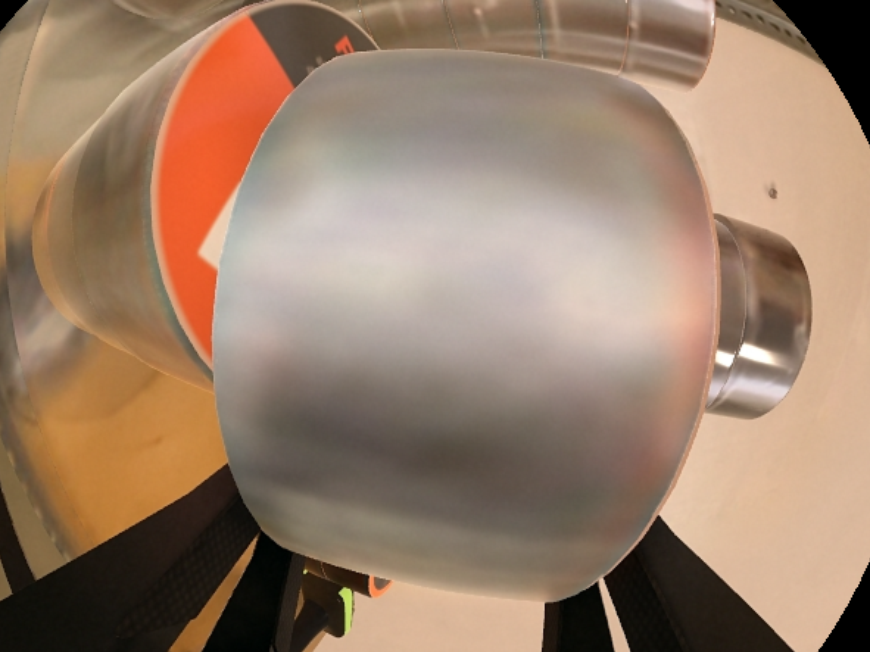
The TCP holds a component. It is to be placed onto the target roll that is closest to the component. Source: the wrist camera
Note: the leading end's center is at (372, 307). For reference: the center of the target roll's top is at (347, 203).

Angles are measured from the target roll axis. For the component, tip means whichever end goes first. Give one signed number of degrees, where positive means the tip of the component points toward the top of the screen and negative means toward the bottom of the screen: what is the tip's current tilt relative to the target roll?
2

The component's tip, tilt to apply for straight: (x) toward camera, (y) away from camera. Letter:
y

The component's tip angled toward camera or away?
toward
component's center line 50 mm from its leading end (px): (556, 335)
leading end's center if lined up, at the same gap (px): (388, 202)
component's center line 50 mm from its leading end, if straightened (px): (561, 336)
